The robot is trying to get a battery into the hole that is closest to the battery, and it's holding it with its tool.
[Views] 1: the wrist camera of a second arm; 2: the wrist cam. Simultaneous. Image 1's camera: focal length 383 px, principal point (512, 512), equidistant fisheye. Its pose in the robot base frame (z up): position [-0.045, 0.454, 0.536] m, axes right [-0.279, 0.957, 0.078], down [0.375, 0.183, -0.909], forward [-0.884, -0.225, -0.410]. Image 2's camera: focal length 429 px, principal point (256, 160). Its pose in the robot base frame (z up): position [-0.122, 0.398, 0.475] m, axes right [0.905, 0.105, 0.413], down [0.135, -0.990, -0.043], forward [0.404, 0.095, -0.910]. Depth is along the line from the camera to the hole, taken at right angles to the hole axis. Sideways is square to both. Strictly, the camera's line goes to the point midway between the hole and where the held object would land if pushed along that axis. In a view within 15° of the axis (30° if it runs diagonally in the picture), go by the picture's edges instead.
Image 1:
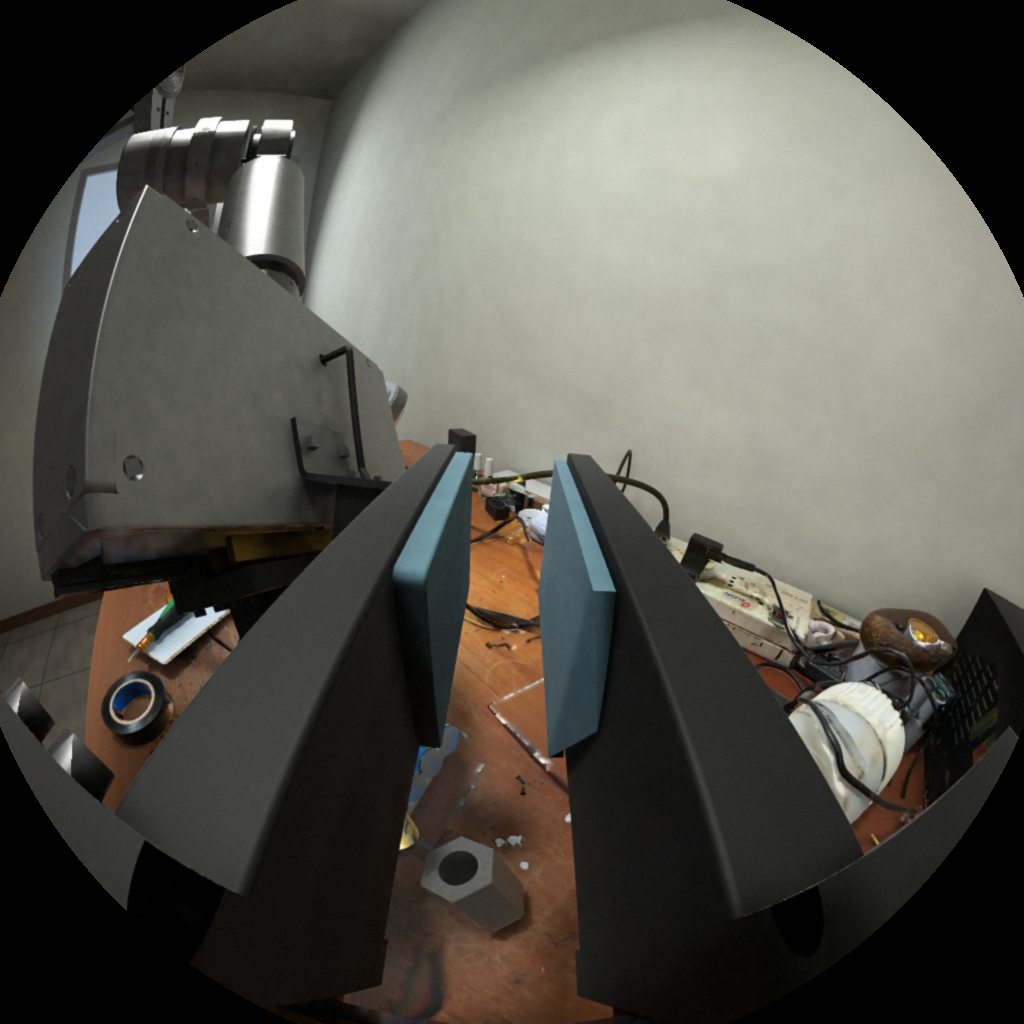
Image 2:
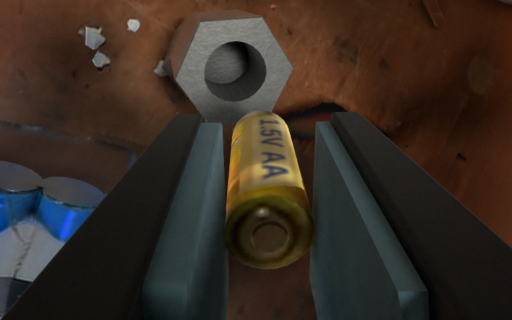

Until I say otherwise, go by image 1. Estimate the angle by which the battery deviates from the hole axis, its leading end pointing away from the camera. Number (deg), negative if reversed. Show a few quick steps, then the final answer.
Leading end at (402, 838)
10 mm back along its center line: (391, 821)
If it were straight, that would be at (390, 824)
The difference has a component of 2.7 px farther from the camera
At about 1.81 px/mm, that's 2.7 / 1.81 = 1.5 mm
Its back end leans asin(1.5 / 10) = 9° that way, so its leading end points closer to the camera
Answer: -9
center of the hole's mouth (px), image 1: (456, 867)
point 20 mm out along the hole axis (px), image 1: (436, 846)
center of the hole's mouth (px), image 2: (235, 73)
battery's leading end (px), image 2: (261, 137)
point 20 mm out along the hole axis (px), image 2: (248, 87)
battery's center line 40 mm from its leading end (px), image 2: (268, 221)
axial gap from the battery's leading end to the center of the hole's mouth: 28.2 mm
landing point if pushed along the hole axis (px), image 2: (241, 108)
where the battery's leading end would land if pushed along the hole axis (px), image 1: (433, 870)
